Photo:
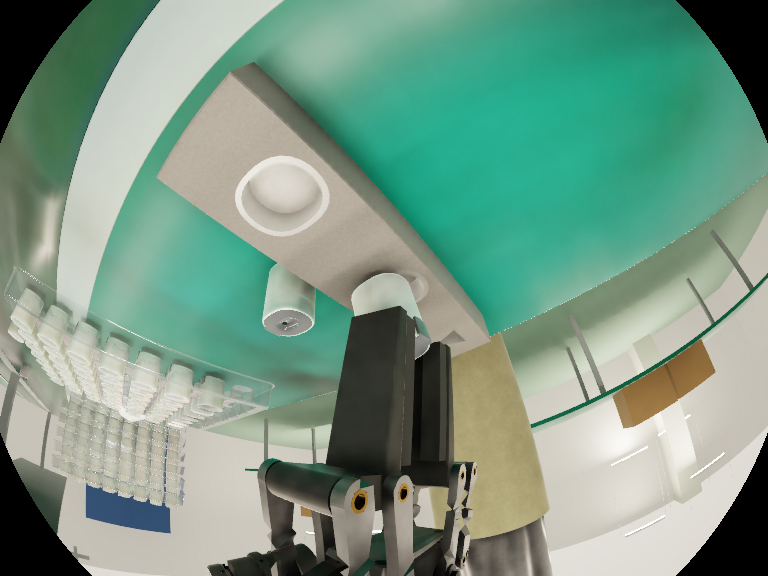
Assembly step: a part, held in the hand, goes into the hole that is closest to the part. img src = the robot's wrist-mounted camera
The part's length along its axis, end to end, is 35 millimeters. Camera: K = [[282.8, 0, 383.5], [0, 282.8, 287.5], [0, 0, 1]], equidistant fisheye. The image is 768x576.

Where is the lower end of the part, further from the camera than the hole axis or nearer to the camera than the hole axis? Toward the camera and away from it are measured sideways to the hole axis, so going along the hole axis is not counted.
nearer

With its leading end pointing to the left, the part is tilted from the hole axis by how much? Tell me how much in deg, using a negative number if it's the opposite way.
6

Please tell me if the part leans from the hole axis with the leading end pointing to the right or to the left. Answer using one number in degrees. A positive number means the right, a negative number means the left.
-6

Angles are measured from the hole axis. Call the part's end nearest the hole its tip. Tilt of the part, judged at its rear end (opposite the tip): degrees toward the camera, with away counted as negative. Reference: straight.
3°

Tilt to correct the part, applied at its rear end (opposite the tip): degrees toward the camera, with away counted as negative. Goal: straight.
-3°

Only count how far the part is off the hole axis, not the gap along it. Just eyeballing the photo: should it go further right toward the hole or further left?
It should go further right.

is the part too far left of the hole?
yes
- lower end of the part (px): (381,294)
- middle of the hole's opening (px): (394,292)
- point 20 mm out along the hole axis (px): (400,324)
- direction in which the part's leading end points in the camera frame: [-0.22, -0.72, 0.66]
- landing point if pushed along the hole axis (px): (380,287)
